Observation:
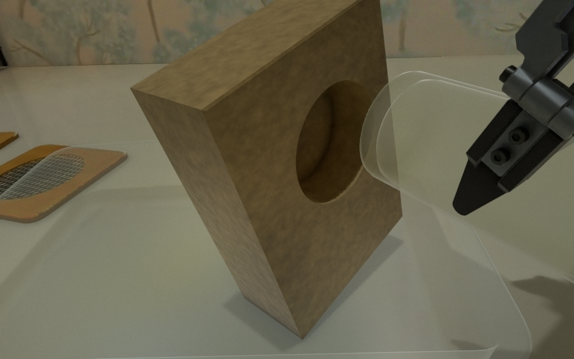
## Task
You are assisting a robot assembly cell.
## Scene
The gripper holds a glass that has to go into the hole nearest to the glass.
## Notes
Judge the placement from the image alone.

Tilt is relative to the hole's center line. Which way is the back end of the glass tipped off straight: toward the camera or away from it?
The back end is tipped toward the camera.
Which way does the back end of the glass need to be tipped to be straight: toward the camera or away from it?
The back end needs to be tipped away from the camera.
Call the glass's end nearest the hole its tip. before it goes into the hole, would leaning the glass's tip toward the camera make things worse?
no
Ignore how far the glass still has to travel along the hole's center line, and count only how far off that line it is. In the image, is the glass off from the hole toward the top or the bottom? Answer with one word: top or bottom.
top
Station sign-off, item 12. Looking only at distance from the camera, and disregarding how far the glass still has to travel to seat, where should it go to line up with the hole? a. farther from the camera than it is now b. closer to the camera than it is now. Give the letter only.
b
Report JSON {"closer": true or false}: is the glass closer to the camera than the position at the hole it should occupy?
{"closer": false}
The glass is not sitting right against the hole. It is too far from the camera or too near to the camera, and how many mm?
Too far from the camera, by 32.0 mm.
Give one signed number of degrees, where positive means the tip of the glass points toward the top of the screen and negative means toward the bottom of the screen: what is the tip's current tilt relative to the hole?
7
